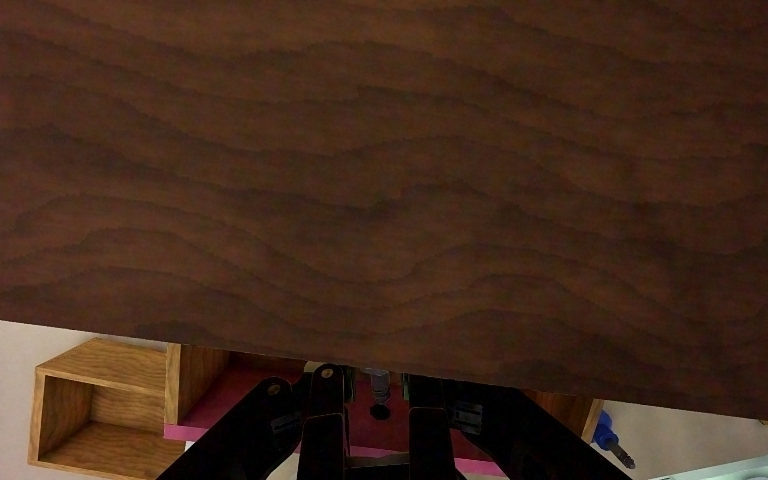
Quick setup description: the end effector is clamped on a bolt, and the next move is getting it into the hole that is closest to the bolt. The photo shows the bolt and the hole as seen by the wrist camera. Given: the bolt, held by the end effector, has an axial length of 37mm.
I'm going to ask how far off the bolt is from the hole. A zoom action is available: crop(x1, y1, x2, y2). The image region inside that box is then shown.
crop(340, 360, 450, 470)
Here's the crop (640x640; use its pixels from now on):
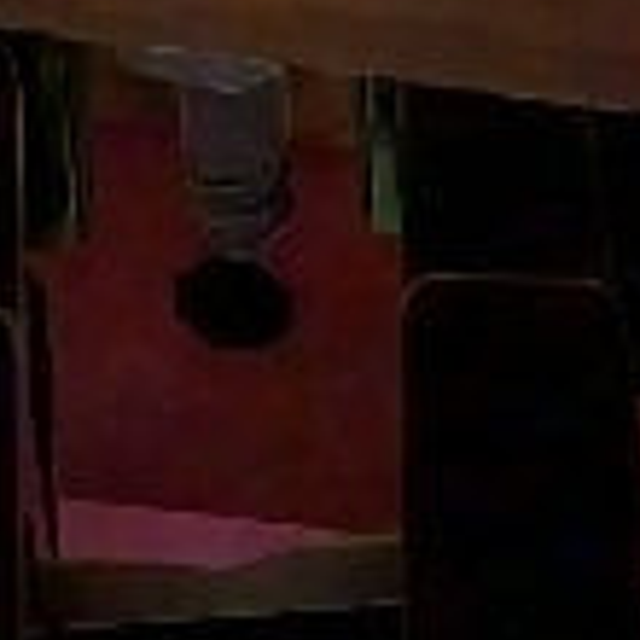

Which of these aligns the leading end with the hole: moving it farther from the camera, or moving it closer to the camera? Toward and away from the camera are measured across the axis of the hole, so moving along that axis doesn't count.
farther

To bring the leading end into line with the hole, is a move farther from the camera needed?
yes

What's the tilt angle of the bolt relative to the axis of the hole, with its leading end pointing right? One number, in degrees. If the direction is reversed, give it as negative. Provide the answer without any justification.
+13

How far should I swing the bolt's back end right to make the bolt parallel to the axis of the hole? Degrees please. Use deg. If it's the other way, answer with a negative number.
+13

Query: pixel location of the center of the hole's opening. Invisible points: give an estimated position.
[235, 295]

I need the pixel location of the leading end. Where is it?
[244, 244]

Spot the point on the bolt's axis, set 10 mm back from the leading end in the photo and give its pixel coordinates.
[237, 148]

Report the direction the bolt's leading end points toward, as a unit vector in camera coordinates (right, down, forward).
[0.06, 0.98, 0.18]

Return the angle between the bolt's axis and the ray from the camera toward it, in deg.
50

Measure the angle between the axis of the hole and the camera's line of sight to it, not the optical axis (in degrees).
50

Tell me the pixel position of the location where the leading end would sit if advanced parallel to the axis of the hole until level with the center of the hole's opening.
[228, 329]

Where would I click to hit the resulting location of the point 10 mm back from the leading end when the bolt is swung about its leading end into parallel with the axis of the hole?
[261, 148]
